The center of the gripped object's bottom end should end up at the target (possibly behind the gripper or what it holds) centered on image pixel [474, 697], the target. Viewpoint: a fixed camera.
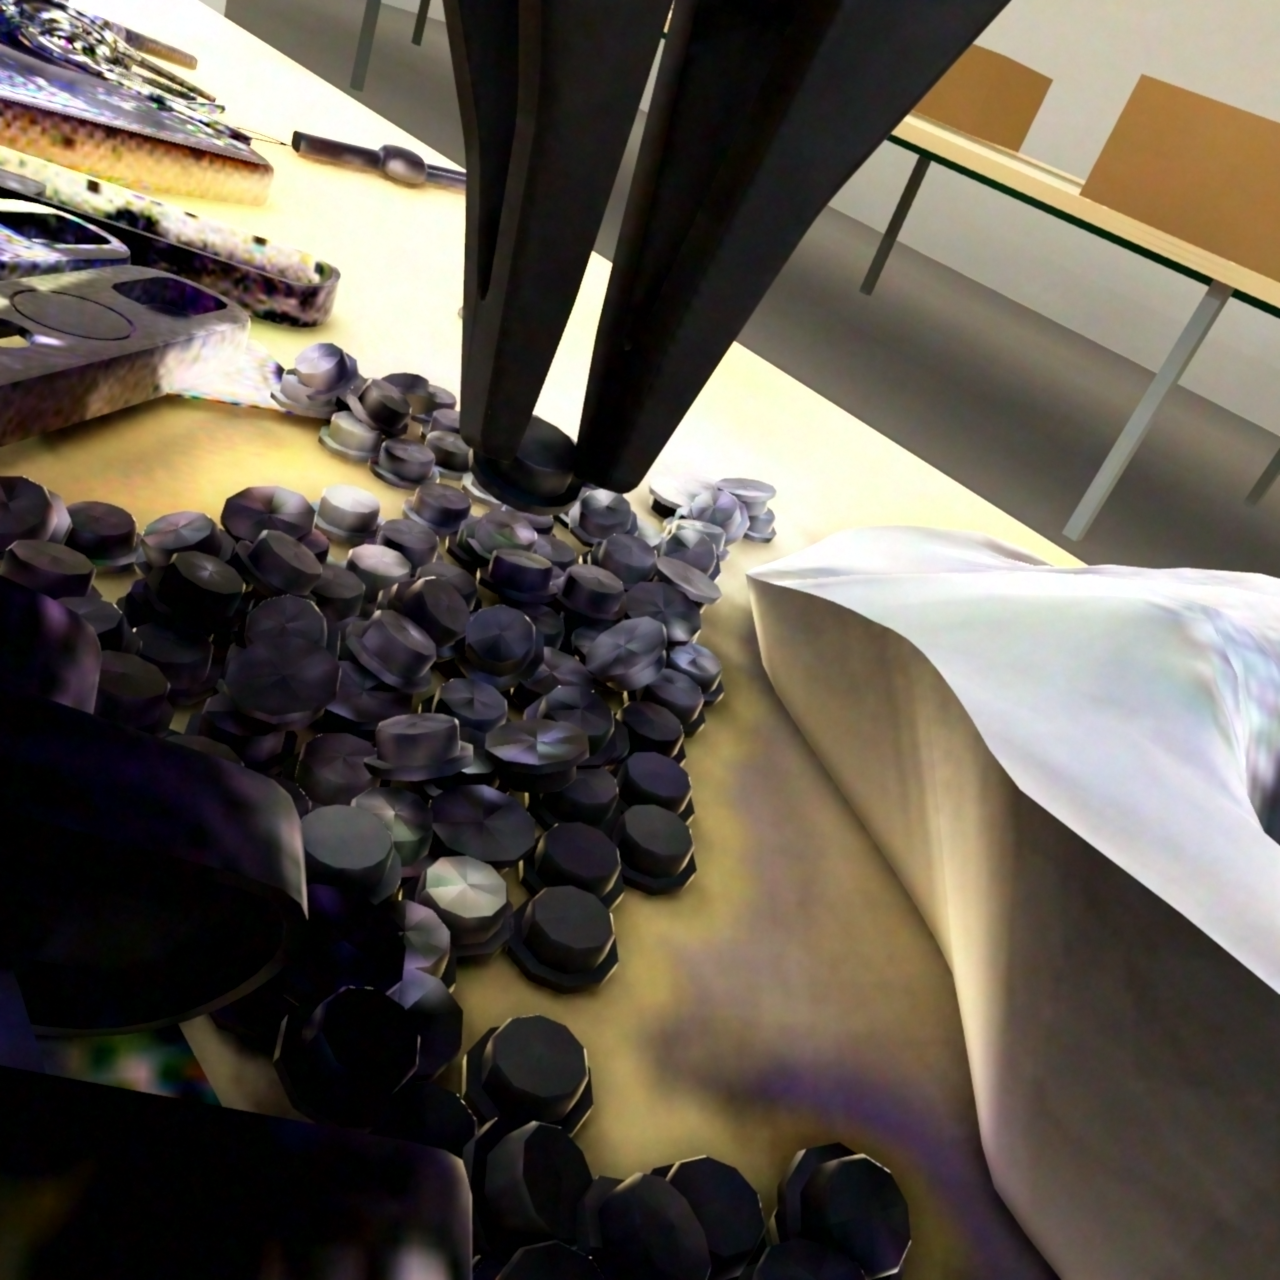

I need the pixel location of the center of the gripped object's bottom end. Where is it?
(523, 475)
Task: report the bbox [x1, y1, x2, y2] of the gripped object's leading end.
[468, 437, 577, 516]
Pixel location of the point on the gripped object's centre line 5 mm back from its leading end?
(539, 441)
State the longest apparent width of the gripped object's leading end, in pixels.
116 px
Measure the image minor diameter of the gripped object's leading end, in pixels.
66 px
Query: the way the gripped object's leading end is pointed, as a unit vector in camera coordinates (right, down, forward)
[-0.41, 0.66, 0.63]
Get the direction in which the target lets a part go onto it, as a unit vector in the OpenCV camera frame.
[-0.33, 0.81, 0.48]
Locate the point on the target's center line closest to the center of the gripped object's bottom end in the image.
(552, 463)
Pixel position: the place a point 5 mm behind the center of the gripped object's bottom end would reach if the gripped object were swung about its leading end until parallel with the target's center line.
(536, 436)
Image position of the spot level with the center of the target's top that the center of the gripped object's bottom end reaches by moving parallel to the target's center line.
(446, 717)
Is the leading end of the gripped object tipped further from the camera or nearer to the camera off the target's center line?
Further
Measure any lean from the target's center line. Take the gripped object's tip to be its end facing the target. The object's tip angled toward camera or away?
away
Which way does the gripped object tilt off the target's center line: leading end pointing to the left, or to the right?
Left
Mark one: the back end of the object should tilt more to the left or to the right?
left
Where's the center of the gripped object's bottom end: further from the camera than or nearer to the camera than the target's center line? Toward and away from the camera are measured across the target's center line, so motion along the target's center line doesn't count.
Nearer
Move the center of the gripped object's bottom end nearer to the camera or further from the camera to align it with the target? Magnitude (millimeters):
Further, 6 mm
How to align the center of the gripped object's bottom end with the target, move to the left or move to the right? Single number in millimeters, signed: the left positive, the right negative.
-3
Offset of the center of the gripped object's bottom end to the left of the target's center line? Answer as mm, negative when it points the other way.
+3
